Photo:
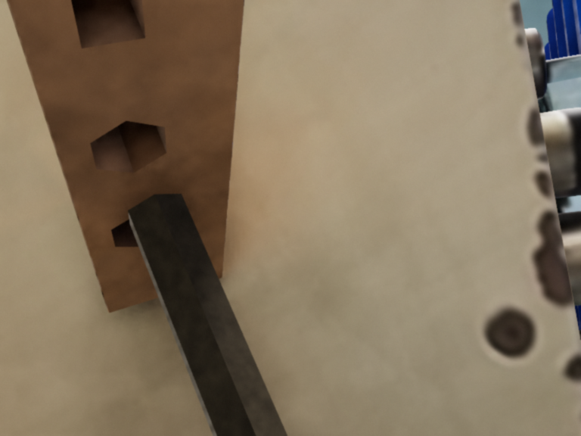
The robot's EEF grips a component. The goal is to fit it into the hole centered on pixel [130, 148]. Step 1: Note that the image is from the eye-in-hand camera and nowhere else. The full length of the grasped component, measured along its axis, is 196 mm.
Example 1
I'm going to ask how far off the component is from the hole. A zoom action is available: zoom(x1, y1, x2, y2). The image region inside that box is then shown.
zoom(0, 96, 340, 436)
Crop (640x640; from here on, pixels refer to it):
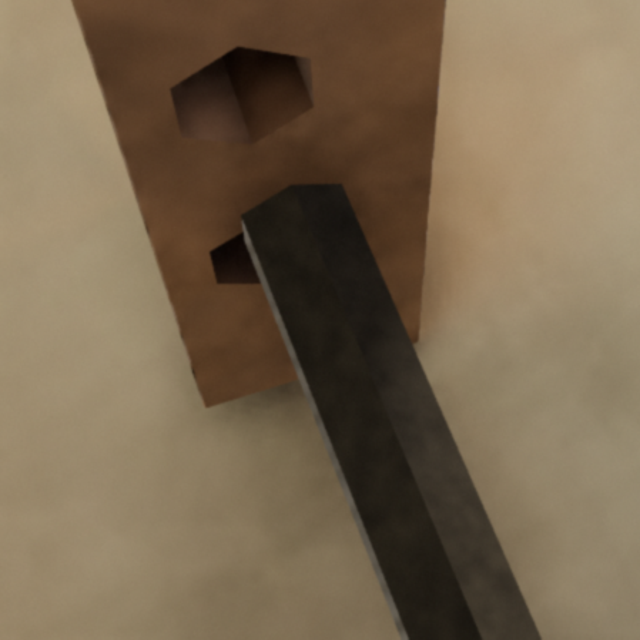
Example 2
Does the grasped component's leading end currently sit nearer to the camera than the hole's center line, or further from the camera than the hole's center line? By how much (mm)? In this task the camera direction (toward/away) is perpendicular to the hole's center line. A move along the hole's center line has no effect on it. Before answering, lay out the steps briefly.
Leading end at (292, 213), hole at (245, 98)
Gap along the axis ≈ 5.9 mm
Pushed straight in, it lands at (274, 160)
Its miss has a component of 67.8 px further from the camera
Scale that way ≈ 7.2 px/mm
Offset = 67.8 / 7.2 = 9.4 mm
=> 9.4 mm further
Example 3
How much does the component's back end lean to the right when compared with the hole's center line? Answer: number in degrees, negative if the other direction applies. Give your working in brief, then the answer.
Leading end at (292, 213)
30 mm back along its center line: (427, 536)
If it were straight, that would be at (407, 534)
The difference has a component of 18.8 px to the right
At about 13.49 px/mm, that's 18.8 / 13.49 = 1.4 mm
Its back end leans asin(1.4 / 30) = 3° that way, so its leading end points to the left
=> 3
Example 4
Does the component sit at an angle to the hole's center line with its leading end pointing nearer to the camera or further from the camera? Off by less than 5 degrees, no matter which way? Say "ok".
Nearer
